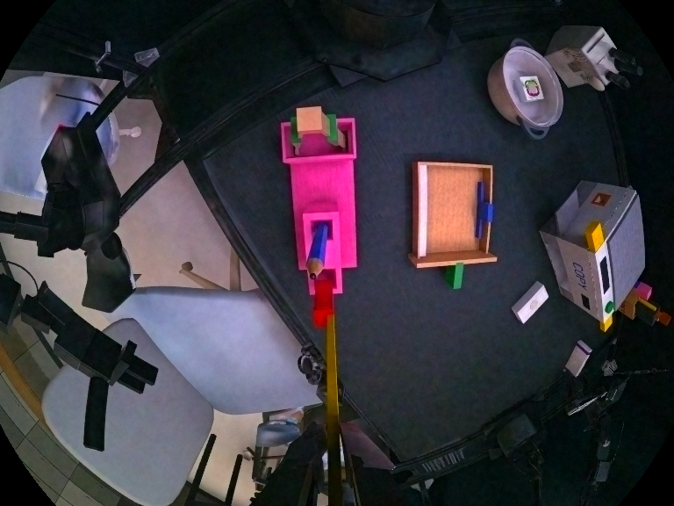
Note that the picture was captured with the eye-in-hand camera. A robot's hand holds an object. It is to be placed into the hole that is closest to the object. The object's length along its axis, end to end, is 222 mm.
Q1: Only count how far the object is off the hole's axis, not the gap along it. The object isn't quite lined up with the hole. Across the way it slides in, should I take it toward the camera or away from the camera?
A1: toward

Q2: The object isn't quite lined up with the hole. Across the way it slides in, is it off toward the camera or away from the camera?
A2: away

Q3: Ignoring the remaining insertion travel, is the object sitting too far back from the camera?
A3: Yes.
